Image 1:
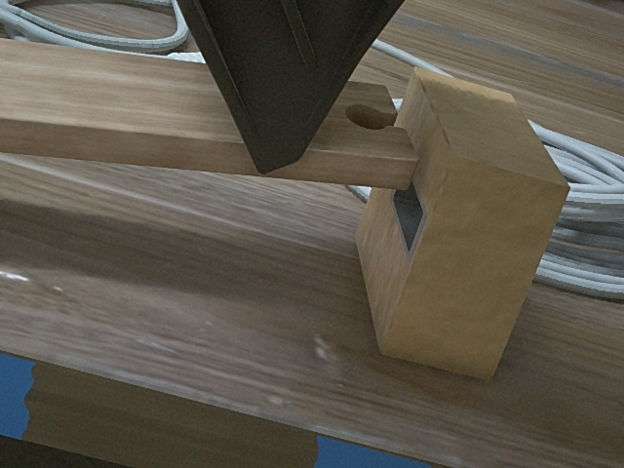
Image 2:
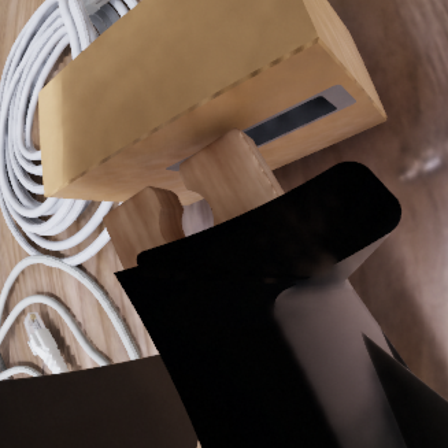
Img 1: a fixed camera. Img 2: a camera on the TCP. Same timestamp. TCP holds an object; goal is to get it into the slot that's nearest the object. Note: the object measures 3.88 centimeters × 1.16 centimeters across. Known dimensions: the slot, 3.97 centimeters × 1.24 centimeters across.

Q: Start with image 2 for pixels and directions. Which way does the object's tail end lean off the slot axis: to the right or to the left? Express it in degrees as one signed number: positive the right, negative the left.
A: 13

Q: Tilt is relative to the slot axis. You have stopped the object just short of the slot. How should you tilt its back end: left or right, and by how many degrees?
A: Left, 13°

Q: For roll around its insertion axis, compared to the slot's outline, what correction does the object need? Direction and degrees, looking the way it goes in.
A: Counterclockwise 14°

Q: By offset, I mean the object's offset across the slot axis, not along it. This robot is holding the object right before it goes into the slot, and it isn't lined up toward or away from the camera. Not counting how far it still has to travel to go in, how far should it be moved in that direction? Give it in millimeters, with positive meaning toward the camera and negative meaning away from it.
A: -3.4 mm

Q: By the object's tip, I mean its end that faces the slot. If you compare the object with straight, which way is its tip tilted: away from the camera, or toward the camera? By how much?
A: Away from the camera, 2 degrees

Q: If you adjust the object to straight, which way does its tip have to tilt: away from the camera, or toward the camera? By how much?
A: Toward the camera, 2 degrees
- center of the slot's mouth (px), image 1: [407, 205]
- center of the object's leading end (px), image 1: [397, 136]
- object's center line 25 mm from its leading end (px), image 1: [317, 127]
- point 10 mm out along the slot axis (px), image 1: [374, 196]
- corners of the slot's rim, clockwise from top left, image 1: [405, 161], [423, 213], [408, 253], [392, 198]
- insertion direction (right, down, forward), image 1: [0.95, 0.25, 0.17]
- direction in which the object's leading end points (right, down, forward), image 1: [0.94, 0.07, 0.33]
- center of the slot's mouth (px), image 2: [257, 136]
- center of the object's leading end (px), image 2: [174, 177]
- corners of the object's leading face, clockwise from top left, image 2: [99, 217], [235, 124], [251, 136], [127, 218]
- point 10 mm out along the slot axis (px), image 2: [268, 175]
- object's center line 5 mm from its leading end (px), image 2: [183, 196]
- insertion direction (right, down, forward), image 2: [-0.27, -0.91, 0.32]
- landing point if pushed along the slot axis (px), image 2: [169, 154]
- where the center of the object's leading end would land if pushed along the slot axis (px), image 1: [415, 141]

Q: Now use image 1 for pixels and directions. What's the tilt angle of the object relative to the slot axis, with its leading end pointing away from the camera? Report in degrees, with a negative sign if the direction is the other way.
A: 10
